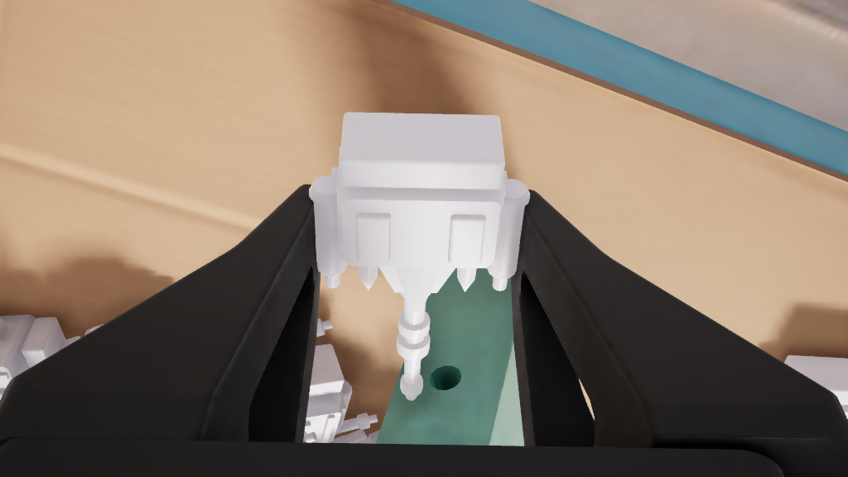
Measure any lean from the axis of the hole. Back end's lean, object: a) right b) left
a
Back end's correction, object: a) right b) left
b
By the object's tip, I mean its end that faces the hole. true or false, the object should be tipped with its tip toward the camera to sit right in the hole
true
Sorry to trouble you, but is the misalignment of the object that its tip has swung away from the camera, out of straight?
Yes
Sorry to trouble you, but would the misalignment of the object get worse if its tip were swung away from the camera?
Yes
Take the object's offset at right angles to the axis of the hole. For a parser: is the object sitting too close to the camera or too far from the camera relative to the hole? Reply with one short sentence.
It is too close to the camera.
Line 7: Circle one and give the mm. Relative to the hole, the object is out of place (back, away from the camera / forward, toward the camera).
Forward, toward the camera, 5.1 mm
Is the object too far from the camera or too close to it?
Too close to the camera, by 5.1 mm.
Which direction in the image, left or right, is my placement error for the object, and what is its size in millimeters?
Left, 7.7 mm
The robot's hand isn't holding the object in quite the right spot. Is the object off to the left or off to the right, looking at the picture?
It's off to the left.
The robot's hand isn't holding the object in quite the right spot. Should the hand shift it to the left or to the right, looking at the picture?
It should shift it to the right.
